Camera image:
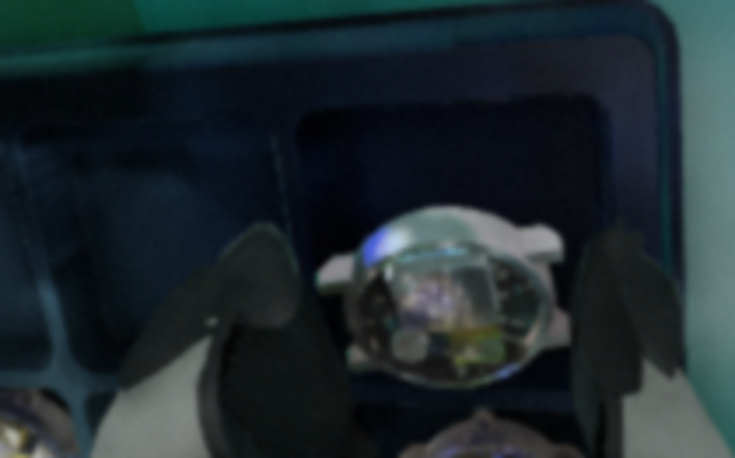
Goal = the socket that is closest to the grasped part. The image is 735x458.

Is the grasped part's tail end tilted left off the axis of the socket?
no
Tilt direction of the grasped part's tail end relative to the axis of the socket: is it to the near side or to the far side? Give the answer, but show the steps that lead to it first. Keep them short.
Leading end at (447, 280)
10 mm back along its center line: (449, 320)
If it were straight, that would be at (439, 307)
The difference has a component of 10.8 px to the far side
At about 5.06 px/mm, that's 10.8 / 5.06 = 2.1 mm
Its tail end leans asin(2.1 / 10) = 12° that way, so its leading end points to the near side
=> far side
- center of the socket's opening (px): (456, 252)
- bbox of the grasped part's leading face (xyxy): [350, 202, 546, 348]
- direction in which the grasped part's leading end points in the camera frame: [0.05, -0.52, 0.86]
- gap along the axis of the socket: 14.7 mm
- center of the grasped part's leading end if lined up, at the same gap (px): (445, 286)
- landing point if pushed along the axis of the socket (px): (458, 246)
